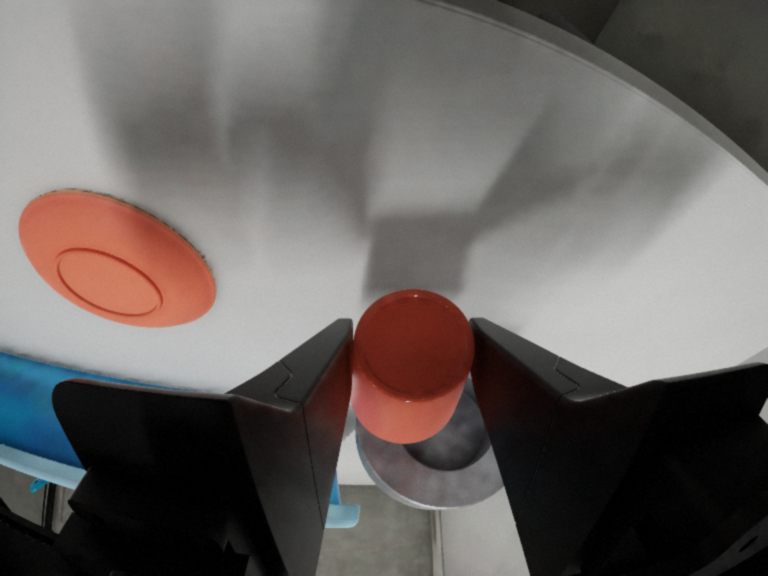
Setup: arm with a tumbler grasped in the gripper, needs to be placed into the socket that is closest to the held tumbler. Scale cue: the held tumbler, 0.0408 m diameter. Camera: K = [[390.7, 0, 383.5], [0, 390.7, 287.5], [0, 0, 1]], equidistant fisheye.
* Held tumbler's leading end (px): [404, 390]
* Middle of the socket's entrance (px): [447, 419]
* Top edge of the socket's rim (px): [444, 371]
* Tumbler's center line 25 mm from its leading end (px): [408, 372]
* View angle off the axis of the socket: 19 degrees
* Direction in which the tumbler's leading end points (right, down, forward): [0.00, 0.47, 0.88]
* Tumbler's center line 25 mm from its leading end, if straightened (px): [414, 366]
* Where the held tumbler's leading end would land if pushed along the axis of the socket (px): [396, 406]

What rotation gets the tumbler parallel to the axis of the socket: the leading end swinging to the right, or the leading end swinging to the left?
Left

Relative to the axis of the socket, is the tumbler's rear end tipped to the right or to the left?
Left

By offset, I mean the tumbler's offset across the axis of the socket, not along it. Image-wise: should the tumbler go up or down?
Down

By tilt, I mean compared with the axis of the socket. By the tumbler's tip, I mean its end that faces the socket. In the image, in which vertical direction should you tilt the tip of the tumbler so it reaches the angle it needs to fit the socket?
Down

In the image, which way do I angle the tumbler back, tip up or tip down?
Tip down
